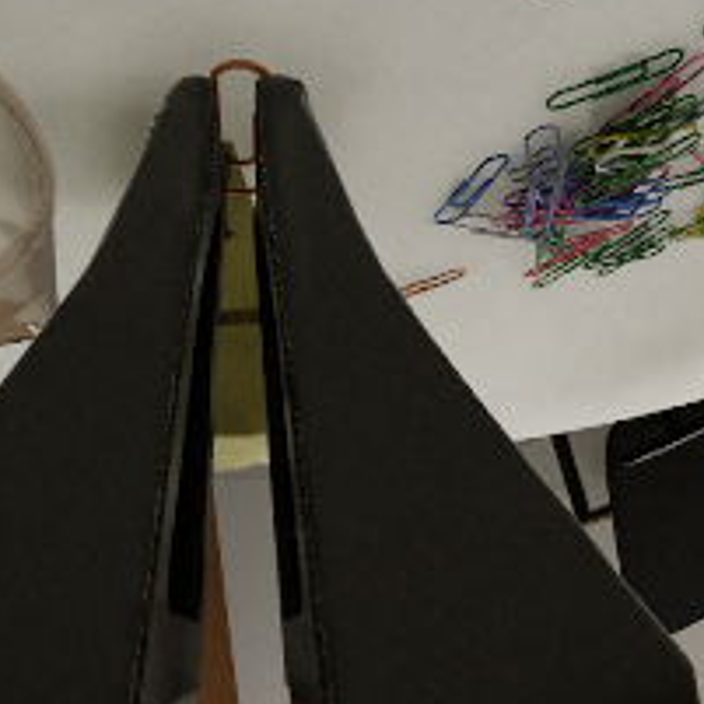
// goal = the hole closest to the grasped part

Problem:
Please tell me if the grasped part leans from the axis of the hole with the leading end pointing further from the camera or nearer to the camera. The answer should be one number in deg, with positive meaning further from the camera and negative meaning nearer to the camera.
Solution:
2
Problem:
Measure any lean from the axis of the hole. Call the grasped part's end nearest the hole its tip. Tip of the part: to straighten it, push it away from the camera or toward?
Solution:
Toward
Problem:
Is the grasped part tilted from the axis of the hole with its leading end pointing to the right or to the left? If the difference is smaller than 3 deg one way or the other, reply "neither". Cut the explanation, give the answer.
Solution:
Right
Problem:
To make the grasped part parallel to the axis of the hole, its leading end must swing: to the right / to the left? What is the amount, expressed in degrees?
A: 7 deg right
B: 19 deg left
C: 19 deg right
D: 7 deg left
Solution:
D
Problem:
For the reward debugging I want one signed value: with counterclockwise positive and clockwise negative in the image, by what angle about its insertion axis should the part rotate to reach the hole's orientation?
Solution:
10°
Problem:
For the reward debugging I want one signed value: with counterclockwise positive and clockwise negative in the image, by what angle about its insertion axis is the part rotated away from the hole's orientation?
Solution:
-10°
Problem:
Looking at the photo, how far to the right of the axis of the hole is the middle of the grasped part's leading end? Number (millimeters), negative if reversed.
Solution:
-3.5
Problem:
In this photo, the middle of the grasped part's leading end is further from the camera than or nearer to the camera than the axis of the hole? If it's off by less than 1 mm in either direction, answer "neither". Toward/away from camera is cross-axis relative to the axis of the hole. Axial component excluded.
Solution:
Further
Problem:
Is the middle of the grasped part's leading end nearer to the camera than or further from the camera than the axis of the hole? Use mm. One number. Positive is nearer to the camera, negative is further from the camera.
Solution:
-5.3
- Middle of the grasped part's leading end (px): (239, 194)
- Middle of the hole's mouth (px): (229, 317)
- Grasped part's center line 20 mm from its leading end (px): (237, 117)
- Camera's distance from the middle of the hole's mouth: 15.0 cm
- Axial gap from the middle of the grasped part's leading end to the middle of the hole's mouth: 33.6 mm
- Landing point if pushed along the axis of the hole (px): (216, 285)
